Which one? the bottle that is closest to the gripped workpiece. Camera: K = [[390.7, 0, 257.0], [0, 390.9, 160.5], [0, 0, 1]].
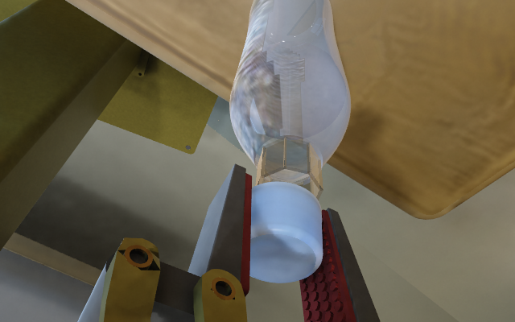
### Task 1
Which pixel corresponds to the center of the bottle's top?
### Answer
(288, 192)

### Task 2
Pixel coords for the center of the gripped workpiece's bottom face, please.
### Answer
(279, 210)

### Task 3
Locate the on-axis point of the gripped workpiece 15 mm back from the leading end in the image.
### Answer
(277, 241)

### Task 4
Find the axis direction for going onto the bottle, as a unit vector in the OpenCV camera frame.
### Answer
[0.08, -0.62, 0.78]

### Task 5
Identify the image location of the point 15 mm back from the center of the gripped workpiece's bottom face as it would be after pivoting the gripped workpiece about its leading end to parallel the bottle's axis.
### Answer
(277, 241)

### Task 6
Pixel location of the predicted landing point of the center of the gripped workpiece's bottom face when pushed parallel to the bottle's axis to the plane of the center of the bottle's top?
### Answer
(279, 199)

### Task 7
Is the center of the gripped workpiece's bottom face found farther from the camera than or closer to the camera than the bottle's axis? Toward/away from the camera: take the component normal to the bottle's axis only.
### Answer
Farther

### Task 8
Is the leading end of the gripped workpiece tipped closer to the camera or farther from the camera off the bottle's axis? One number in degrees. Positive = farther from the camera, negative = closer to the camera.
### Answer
-1

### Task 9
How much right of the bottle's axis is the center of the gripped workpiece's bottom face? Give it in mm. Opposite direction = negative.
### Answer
-3
